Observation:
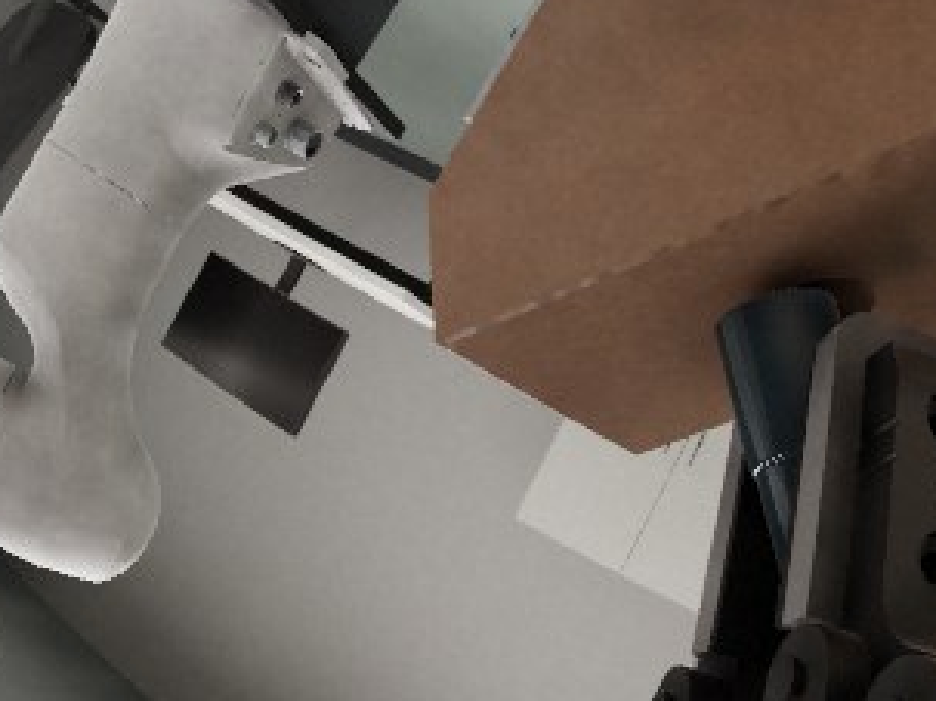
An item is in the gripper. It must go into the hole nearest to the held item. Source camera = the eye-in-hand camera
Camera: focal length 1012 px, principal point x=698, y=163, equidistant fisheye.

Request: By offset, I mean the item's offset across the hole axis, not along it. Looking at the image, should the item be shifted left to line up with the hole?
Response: No
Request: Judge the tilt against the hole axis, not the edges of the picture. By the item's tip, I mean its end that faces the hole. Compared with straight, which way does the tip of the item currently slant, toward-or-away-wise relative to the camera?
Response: Toward the camera
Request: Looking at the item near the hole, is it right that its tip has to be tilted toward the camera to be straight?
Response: No
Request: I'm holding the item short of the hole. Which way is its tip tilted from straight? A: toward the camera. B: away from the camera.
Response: A
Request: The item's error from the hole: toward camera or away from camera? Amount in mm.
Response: Toward camera, 8.2 mm.
